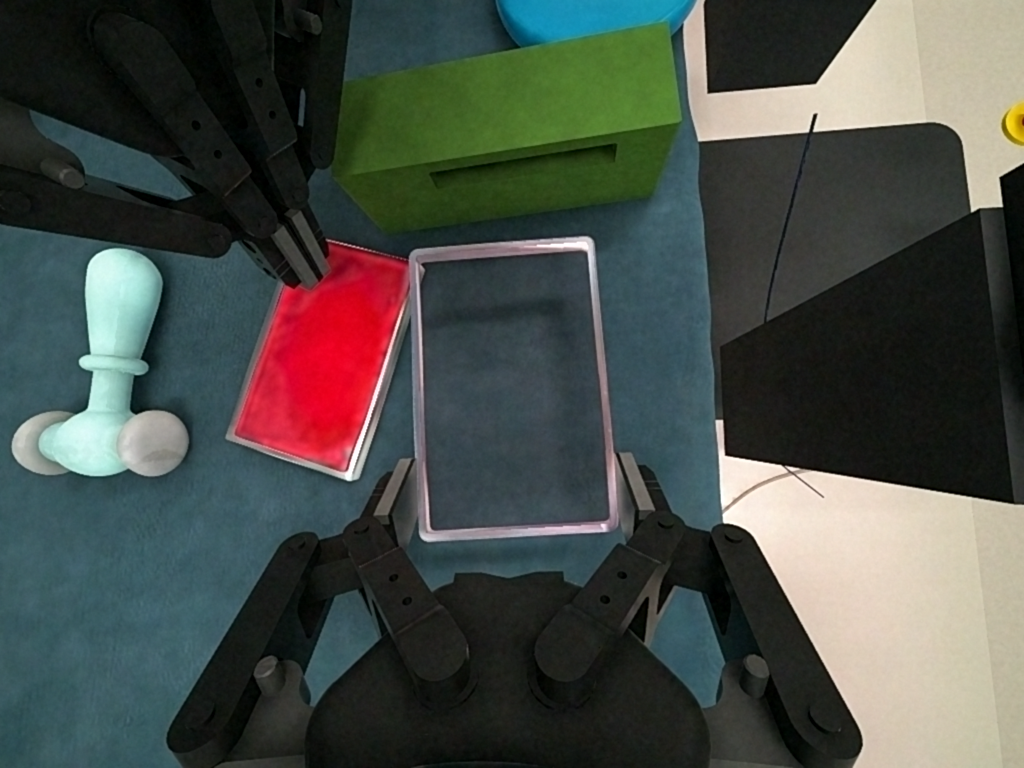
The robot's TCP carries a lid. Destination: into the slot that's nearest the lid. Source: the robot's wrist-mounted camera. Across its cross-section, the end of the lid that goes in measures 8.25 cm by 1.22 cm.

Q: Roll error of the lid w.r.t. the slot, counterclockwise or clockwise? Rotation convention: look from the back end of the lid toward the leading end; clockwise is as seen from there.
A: clockwise
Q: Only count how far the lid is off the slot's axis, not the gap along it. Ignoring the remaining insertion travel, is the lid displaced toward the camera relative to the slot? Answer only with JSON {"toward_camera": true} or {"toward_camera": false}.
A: {"toward_camera": false}
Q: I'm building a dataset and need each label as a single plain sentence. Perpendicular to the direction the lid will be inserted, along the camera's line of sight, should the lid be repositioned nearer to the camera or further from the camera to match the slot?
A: It should be repositioned nearer to the camera.
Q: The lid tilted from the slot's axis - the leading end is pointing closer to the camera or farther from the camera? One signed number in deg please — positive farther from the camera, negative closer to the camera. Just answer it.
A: -1
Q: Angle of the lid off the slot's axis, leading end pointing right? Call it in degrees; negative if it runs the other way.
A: 1
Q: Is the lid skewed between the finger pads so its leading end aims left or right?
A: left
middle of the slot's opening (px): (522, 167)
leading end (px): (501, 247)
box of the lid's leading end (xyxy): [410, 233, 591, 259]
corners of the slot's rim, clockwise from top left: (428, 172), (618, 142), (614, 162), (437, 189)
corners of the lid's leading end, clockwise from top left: (410, 248), (591, 233), (588, 245), (417, 259)
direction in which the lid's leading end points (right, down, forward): [-0.06, -0.99, 0.11]
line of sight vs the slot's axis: 56°
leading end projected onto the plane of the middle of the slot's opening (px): (495, 177)
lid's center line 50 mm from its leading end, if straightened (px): (509, 355)
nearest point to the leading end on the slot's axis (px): (528, 238)
